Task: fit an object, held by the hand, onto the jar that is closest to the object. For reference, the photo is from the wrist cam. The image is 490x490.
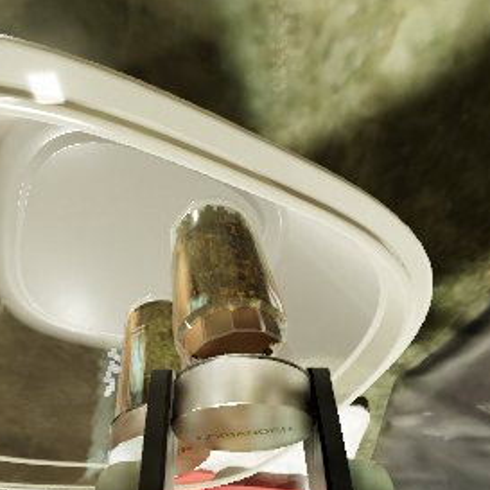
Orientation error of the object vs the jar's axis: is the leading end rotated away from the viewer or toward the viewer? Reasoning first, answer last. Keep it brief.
Leading end at x=242, y=387
10 mm back along its center line: x=243, y=418
If it were straight, that would be at x=247, y=415
The difference has a component of 2.0 px away from the viewer
At about 1.6 px/mm, that's 2.0 / 1.6 = 1.2 mm
Its rear end leans asin(1.2 / 10) = 7° that way, so its leading end points toward the viewer
Answer: toward

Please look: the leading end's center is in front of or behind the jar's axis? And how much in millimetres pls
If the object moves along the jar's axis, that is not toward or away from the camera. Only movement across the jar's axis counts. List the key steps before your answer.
Leading end at x=242, y=387, jar at x=237, y=367
Gap along the axis ≈ 6.6 mm
Pushed straight on, it lands at x=238, y=371
Its miss has a component of 3.7 px away from the viewer
Scale that way ≈ 1.75 px/mm
Offset = 3.7 / 1.75 = 2.1 mm
Answer: behind, 2.1 mm

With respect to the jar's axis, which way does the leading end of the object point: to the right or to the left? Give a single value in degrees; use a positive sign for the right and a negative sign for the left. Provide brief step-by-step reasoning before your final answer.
Leading end at x=242, y=387
10 mm back along its center line: x=243, y=418
If it were straight, that would be at x=247, y=415
The difference has a component of 4.5 px to the left
At about 3.28 px/mm, that's 4.5 / 3.28 = 1.4 mm
Its rear end leans asin(1.4 / 10) = 8° that way, so its leading end points to the right
Answer: 8

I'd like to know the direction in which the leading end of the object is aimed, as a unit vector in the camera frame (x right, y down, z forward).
[-0.02, -0.80, 0.61]
